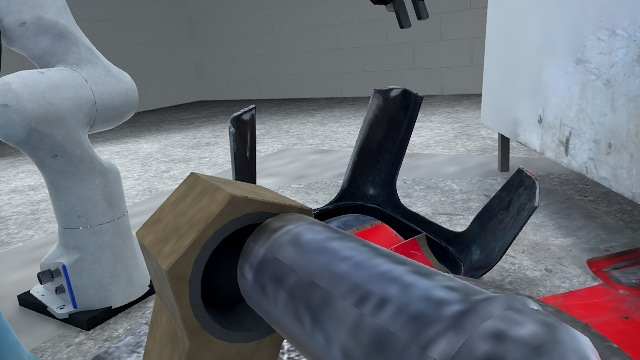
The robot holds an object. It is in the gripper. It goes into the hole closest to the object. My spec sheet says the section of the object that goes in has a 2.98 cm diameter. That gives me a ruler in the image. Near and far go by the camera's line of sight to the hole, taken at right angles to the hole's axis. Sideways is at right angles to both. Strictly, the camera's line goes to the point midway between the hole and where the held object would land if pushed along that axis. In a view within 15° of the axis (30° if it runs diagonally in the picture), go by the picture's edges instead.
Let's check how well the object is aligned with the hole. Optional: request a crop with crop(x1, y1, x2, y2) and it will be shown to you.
crop(70, 20, 410, 360)
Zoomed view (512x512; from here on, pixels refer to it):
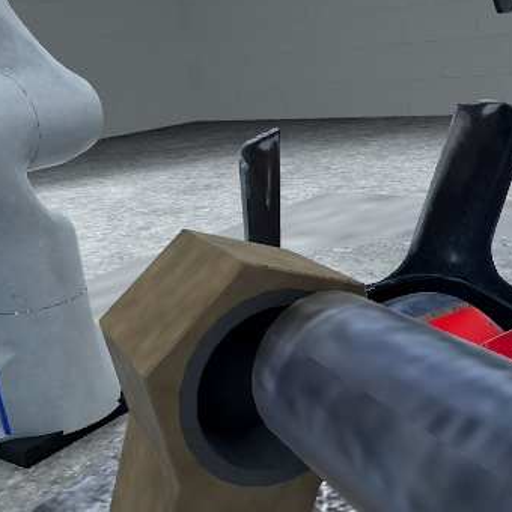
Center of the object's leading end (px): [326, 369]
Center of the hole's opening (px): [279, 388]
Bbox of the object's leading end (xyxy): [252, 289, 393, 446]
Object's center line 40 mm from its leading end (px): [454, 450]
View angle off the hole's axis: 32.6 degrees
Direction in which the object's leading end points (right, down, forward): [-0.51, -0.14, 0.85]
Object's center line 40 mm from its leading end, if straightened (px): [458, 460]
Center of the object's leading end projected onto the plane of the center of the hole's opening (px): [323, 367]
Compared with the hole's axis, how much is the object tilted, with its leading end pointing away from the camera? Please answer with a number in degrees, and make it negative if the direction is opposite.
2.4
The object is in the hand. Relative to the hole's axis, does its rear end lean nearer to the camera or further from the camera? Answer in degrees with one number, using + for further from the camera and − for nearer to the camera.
-2.4
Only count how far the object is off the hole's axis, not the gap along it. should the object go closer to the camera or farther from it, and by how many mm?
closer to the camera, 4.9 mm
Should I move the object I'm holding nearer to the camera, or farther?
I should move it nearer.
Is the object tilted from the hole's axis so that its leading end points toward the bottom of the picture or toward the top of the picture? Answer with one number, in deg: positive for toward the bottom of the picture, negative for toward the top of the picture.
1.0
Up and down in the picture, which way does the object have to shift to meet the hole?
Down
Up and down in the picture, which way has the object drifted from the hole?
Up
